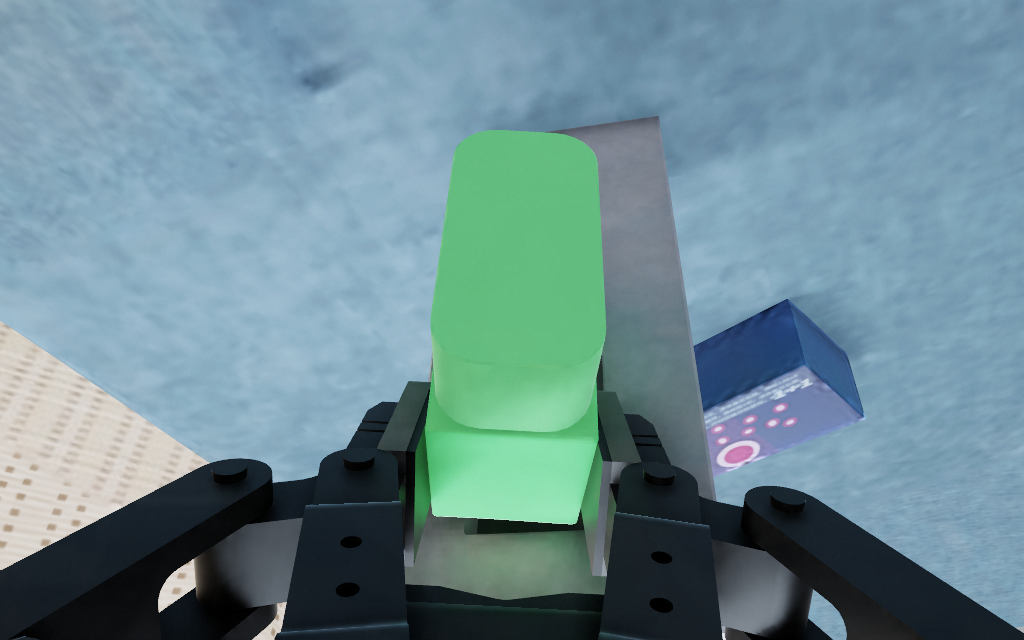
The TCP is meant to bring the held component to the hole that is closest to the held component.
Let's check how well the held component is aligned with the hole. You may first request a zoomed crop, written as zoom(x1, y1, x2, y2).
zoom(270, 180, 730, 640)
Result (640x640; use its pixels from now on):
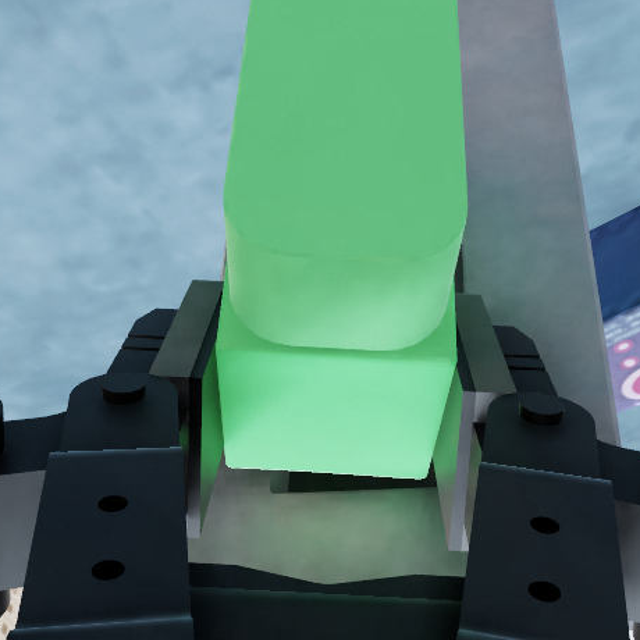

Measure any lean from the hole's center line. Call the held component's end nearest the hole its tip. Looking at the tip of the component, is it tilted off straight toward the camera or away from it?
Away

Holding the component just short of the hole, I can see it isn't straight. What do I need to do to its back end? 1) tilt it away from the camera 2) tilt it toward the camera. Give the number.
1

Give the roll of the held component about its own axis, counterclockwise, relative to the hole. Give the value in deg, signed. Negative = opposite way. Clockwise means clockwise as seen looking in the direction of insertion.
0

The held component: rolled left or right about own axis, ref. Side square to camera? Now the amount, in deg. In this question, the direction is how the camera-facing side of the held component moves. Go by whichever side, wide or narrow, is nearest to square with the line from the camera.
right, 2°

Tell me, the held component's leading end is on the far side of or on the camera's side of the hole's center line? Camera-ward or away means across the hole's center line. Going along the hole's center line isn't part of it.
far side

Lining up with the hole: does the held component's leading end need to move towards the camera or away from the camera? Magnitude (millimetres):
towards, 2 mm
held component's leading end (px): [335, 304]
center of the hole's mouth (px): [373, 317]
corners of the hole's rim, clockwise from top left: [296, 189], [458, 172], [474, 485], [269, 494]
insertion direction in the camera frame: [0.20, 0.64, 0.74]
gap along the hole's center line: 5 mm
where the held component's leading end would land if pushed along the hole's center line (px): [340, 319]
